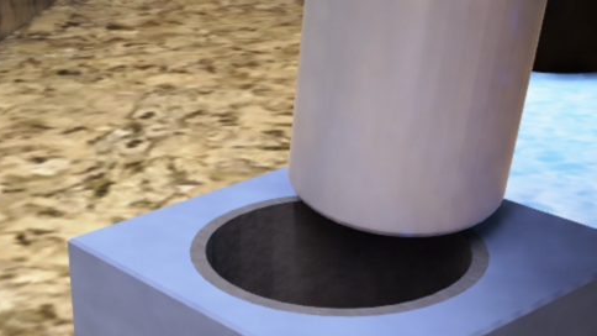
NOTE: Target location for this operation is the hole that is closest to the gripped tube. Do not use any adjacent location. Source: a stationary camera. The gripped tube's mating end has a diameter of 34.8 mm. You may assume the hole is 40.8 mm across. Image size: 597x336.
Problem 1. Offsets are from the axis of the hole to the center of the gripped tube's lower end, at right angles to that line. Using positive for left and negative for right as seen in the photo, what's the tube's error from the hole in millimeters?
-8.4 mm
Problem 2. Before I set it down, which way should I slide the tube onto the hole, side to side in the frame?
Left
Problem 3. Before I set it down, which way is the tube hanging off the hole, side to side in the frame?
Right
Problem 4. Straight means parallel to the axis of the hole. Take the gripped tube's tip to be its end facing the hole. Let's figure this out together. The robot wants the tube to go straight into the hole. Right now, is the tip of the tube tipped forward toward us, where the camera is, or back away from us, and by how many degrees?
Back away from us, 8.3 degrees.
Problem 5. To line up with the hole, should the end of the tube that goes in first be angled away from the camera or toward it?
toward
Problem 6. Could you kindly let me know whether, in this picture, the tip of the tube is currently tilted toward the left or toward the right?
The tip is tilted toward the left.
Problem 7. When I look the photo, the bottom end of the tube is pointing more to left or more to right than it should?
left
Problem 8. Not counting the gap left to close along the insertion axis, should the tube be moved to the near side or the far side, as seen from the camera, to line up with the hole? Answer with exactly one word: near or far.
near
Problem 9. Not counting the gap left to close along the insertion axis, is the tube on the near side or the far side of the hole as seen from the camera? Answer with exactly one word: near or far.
far
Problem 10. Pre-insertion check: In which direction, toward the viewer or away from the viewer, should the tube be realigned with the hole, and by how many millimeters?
Toward the viewer, 13.4 mm
